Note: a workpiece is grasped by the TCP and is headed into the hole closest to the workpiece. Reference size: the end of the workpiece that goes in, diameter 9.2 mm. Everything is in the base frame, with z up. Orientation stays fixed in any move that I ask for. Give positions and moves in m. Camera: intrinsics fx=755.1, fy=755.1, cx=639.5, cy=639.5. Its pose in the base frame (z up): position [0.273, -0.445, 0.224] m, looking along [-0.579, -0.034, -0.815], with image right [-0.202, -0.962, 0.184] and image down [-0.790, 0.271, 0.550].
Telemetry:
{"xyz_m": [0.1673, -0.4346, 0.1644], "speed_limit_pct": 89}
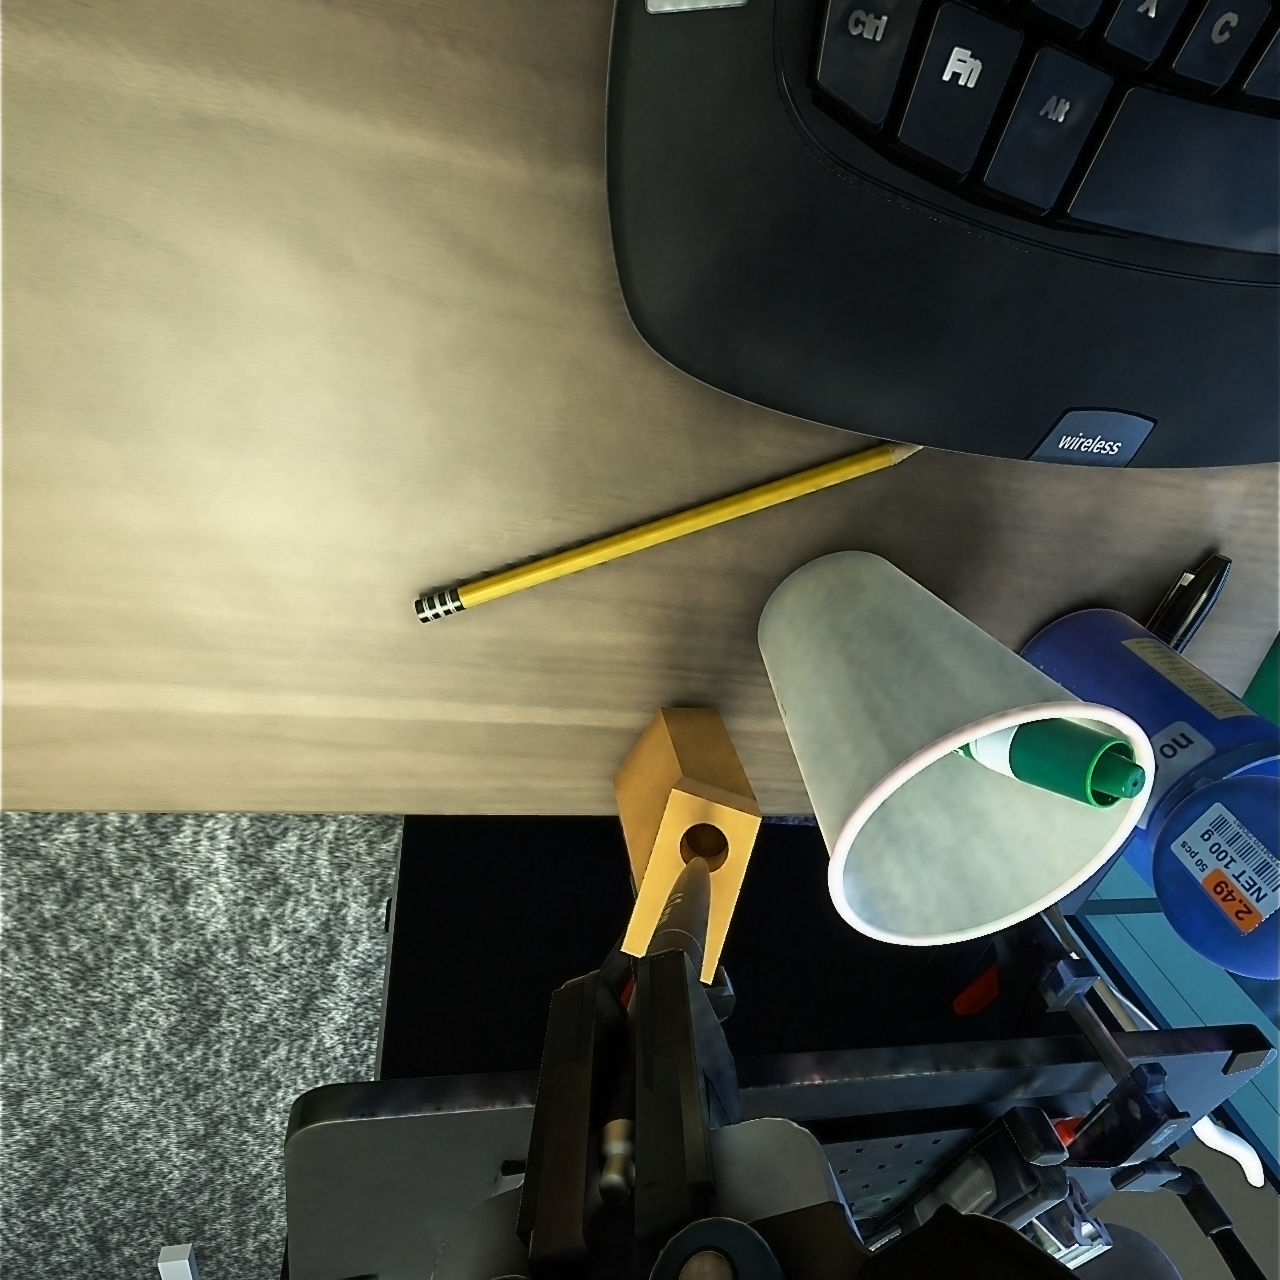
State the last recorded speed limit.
89%
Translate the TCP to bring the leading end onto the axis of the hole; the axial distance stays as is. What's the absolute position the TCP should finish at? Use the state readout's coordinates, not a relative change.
[0.1705, -0.4374, 0.1618]
